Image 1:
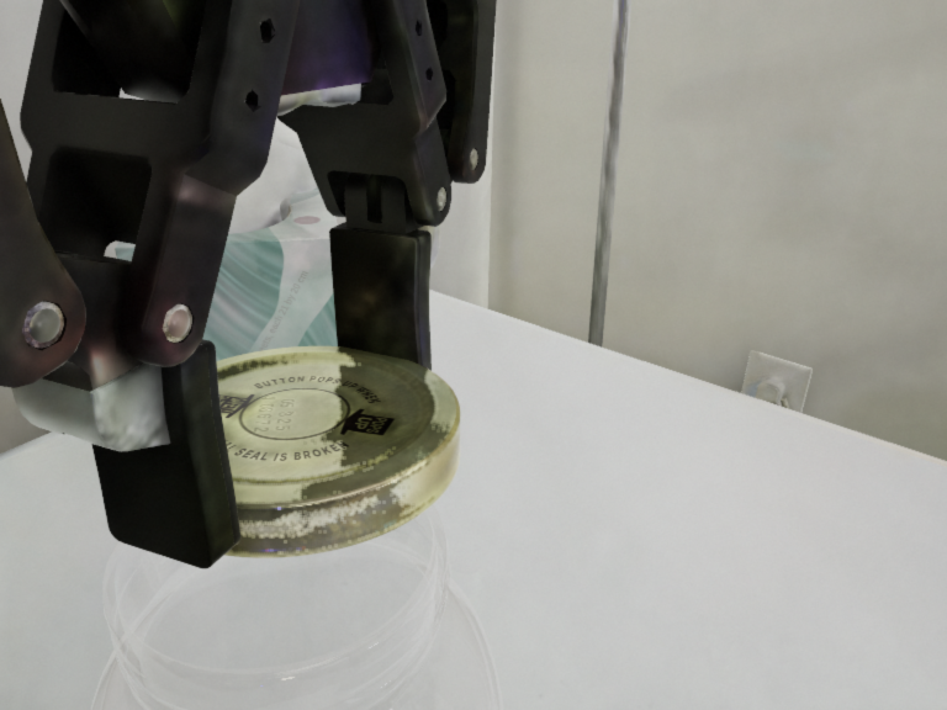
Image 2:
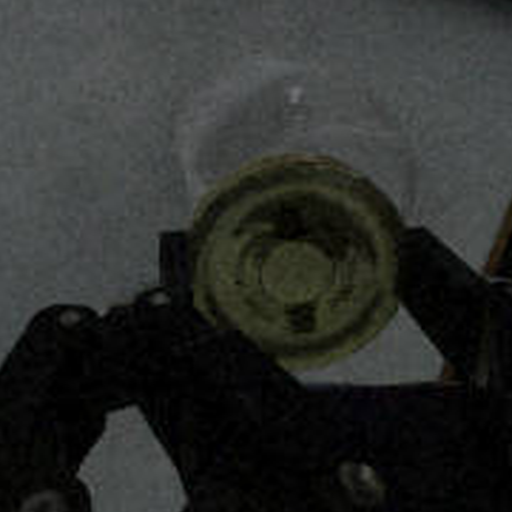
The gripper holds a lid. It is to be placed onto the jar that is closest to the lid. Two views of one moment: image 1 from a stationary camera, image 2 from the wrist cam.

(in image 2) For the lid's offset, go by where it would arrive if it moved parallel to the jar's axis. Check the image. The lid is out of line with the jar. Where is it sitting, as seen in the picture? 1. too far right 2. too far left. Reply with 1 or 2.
2

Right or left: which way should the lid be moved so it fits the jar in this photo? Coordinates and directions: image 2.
right

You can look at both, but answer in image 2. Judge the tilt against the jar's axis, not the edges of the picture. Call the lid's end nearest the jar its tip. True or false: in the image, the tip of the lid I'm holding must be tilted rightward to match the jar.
False

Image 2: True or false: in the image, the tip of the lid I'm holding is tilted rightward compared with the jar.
True

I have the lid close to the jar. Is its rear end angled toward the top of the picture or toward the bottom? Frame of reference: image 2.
Bottom

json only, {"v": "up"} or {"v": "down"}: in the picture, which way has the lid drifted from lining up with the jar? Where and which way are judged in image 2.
{"v": "down"}

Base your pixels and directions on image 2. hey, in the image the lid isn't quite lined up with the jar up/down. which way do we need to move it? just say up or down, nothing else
up

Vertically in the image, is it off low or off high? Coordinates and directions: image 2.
Low
